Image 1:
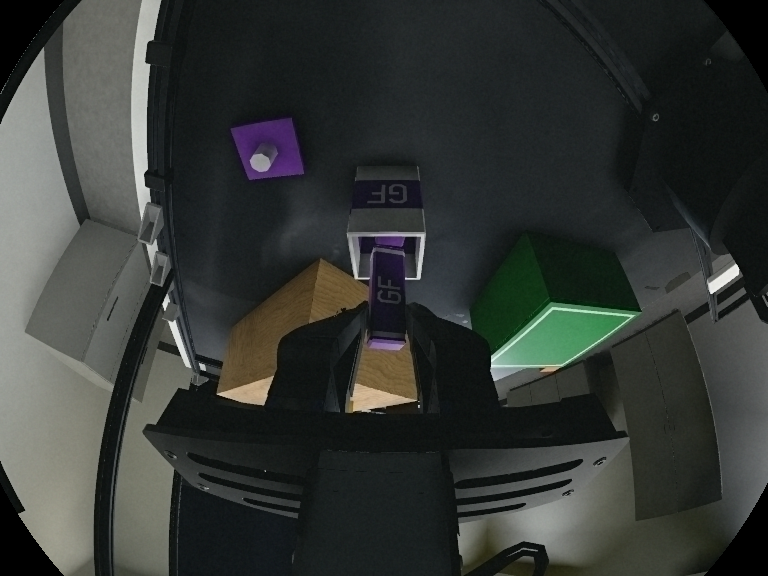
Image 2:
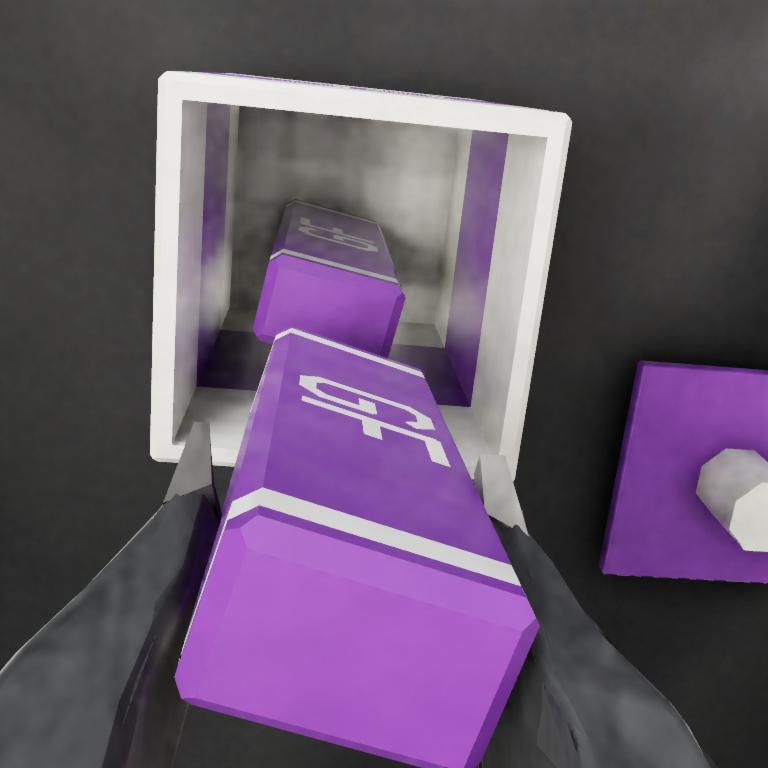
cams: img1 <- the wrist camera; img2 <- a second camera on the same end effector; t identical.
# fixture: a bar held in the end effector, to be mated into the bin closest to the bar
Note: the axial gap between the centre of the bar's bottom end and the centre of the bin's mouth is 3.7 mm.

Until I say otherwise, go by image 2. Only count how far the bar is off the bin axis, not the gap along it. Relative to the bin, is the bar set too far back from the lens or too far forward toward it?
Too far back from the lens, 11 mm.
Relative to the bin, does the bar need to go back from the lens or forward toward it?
Forward toward the lens, 11 mm.
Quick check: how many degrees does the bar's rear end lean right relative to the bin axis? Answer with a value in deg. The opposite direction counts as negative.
1
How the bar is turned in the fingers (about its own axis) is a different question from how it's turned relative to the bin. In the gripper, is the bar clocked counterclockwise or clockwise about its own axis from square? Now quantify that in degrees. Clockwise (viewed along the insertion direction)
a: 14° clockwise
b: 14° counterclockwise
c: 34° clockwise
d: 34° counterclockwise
a
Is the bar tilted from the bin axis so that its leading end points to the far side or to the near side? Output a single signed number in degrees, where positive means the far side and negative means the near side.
5
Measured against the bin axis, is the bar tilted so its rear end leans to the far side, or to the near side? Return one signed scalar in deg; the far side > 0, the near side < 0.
-5
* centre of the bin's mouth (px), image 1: (386, 258)
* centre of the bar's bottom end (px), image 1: (387, 251)
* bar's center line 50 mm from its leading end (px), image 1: (386, 322)
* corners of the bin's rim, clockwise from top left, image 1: (351, 236), (421, 236), (416, 277), (357, 277)
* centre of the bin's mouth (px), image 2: (351, 297)
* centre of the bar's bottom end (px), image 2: (339, 392)
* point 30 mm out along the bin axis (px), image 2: (360, 369)
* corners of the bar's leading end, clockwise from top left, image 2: (280, 319), (430, 370), (395, 462), (248, 414)
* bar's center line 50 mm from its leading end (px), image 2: (351, 562)
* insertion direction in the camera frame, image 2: [-0.06, -0.32, 0.95]
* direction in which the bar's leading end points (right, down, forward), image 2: [-0.07, -0.24, 0.97]
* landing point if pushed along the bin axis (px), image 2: (339, 383)
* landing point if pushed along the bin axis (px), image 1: (387, 247)
